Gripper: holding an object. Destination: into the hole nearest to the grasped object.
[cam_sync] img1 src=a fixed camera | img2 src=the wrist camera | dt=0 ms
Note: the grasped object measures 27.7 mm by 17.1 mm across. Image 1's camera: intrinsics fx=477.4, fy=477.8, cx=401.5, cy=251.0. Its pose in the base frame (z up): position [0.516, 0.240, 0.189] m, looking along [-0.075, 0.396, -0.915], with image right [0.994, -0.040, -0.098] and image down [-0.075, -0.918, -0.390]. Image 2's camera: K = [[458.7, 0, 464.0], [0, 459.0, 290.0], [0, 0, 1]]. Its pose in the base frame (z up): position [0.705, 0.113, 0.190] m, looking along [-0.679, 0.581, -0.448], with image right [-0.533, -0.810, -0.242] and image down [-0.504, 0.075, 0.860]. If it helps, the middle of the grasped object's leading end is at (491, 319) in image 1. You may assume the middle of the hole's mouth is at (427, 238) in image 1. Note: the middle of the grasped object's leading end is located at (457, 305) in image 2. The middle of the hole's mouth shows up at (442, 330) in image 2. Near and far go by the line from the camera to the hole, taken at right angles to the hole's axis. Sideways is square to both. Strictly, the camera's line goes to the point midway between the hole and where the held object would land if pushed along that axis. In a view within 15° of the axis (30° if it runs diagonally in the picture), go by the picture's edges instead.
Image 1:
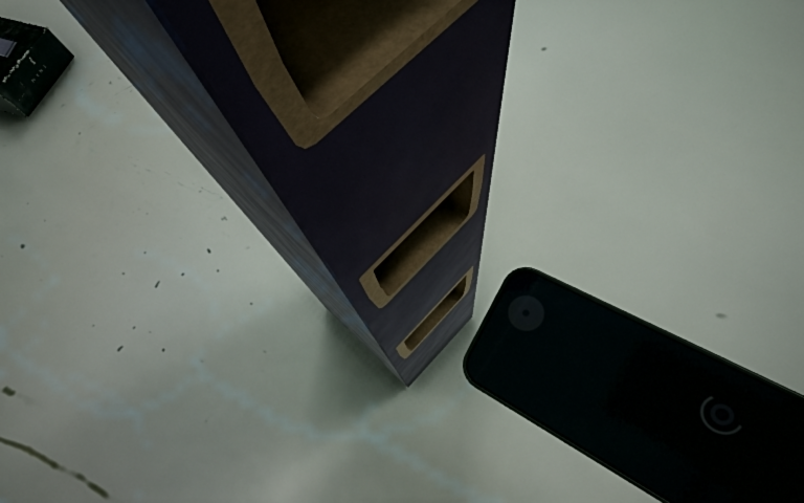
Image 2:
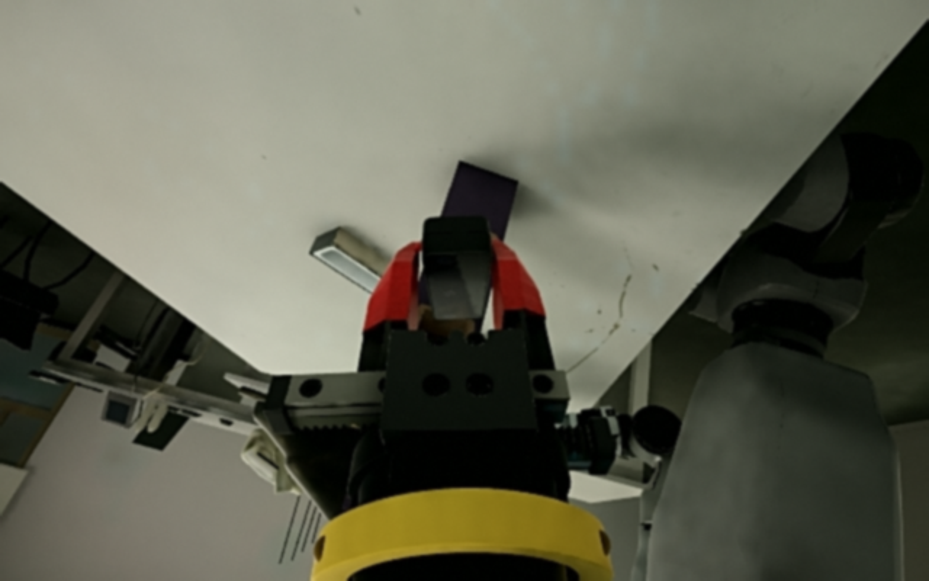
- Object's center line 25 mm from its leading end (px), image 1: (599, 377)
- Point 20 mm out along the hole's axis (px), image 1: (497, 295)
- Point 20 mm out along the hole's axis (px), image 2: (448, 318)
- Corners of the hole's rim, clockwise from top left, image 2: (422, 307), (470, 323), (462, 353), (412, 338)
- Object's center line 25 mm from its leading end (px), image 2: (457, 290)
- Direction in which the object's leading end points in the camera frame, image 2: [-0.01, 0.34, 0.94]
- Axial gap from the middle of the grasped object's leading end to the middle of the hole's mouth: 2.15 cm
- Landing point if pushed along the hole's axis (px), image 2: (450, 319)
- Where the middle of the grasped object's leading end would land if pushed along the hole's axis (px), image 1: (421, 261)
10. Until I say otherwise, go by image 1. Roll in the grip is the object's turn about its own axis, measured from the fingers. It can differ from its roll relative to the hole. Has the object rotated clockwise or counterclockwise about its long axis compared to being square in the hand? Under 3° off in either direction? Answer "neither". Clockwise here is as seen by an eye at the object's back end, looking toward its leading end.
neither
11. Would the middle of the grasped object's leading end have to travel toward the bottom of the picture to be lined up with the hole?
No
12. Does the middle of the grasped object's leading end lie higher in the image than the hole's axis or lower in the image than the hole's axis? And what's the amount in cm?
0.50 cm lower
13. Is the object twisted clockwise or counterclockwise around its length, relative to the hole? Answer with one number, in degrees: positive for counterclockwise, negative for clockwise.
17.1
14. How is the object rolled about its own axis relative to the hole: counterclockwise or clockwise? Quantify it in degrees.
17.1° counterclockwise
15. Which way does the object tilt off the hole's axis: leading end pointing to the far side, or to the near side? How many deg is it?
4.2° to the far side
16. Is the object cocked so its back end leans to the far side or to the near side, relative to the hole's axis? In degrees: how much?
4.2° to the near side
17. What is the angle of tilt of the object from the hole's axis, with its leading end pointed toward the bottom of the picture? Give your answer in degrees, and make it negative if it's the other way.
11.7
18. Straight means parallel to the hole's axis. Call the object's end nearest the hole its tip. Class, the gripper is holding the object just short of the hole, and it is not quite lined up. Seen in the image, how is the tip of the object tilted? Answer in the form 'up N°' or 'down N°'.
down 11.7°
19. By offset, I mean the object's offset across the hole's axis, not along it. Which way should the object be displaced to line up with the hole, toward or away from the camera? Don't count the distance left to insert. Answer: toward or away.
toward
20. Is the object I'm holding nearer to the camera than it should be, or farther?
It's farther than it should be.
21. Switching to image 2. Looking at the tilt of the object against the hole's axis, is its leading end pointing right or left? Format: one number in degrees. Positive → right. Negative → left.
8.7
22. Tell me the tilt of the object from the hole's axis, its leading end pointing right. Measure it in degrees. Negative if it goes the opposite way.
8.7
